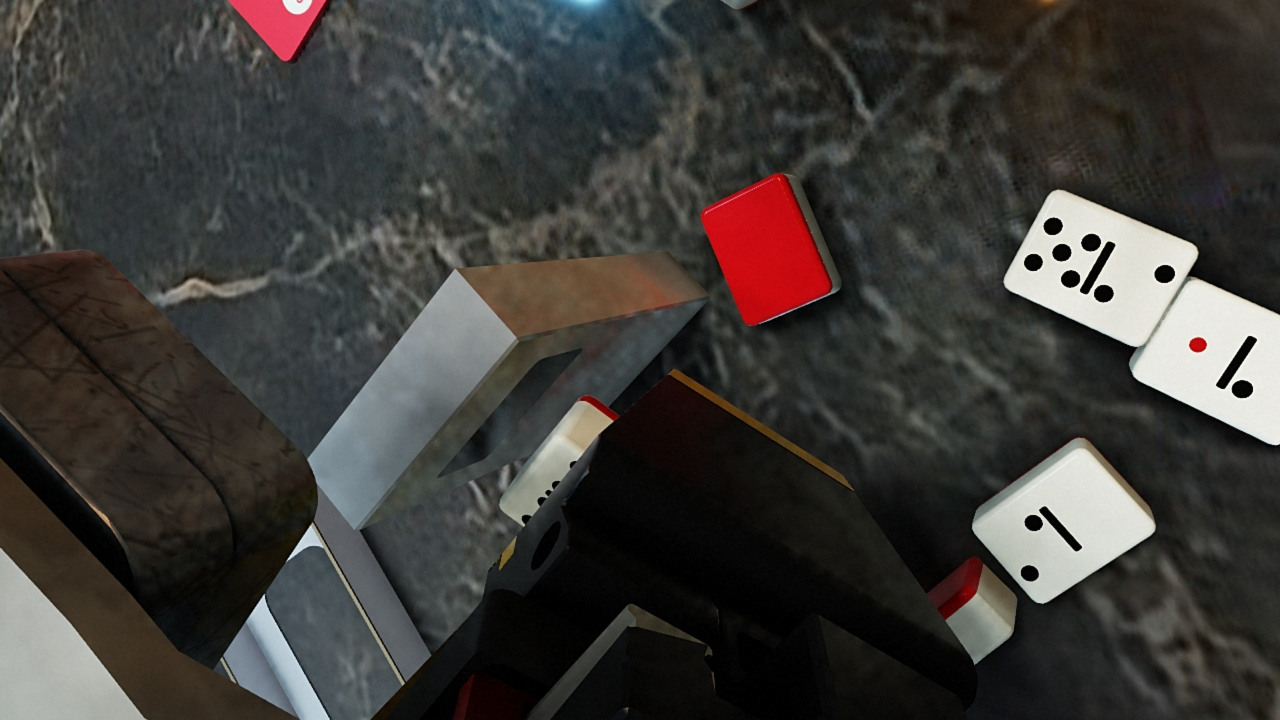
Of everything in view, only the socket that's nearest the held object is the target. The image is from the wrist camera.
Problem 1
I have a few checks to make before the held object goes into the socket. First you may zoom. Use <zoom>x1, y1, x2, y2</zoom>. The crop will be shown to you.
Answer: <zoom>360, 270, 650, 560</zoom>
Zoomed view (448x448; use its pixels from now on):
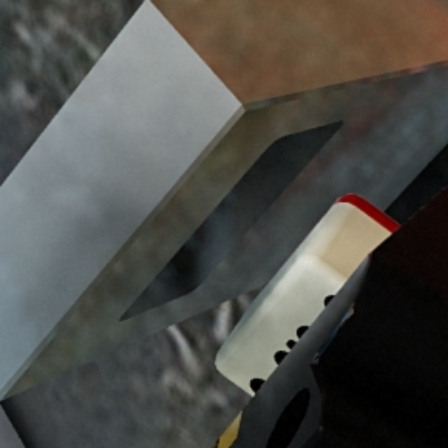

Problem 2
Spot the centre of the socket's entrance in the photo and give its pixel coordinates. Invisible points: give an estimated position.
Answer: (232,220)

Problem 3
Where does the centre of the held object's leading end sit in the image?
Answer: (276,277)

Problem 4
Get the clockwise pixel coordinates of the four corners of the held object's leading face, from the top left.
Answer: (349,183), (300,255), (206,367), (254,296)

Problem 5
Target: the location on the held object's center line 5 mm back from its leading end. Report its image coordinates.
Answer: (309,302)

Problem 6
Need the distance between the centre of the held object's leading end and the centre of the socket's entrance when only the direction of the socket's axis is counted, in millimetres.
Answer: 9.0 mm

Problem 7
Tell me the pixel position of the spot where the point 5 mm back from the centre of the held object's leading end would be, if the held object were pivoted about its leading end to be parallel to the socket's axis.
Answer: (302,308)

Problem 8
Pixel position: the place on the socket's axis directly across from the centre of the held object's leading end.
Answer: (279,275)

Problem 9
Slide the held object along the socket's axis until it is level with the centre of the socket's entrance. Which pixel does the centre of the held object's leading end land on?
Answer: (228,223)

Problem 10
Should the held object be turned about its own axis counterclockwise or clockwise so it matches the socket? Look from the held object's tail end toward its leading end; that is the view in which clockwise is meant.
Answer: Clockwise

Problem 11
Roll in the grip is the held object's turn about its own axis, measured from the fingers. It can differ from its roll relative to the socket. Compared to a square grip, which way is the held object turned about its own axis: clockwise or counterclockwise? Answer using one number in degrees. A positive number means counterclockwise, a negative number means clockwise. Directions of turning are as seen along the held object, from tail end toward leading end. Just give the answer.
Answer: 21

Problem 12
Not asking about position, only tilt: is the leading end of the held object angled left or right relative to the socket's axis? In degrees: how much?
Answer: Left, 13 deg

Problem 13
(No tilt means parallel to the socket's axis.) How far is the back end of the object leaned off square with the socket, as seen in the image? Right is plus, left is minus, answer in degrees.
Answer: 13°

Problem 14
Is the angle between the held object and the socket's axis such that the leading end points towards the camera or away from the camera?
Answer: Towards

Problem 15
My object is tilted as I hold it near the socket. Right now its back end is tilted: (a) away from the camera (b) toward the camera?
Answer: a

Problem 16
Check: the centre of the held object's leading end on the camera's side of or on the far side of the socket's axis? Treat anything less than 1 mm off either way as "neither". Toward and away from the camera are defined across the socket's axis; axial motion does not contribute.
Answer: neither
